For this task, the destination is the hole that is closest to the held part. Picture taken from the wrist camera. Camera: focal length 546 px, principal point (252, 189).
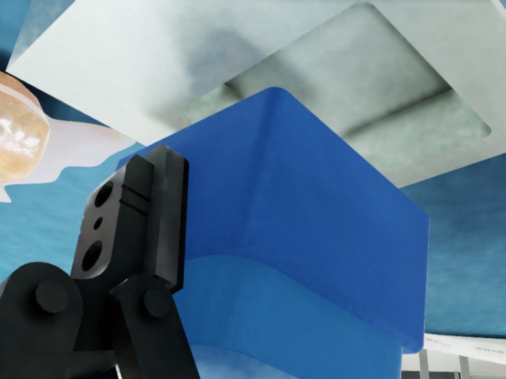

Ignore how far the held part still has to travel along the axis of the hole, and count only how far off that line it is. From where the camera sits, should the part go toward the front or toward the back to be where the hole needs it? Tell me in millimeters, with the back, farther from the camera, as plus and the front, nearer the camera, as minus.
-2.2 mm
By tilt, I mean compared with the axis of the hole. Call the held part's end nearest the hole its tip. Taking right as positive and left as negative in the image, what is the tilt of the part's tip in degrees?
7.7°
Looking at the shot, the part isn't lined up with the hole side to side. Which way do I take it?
Right
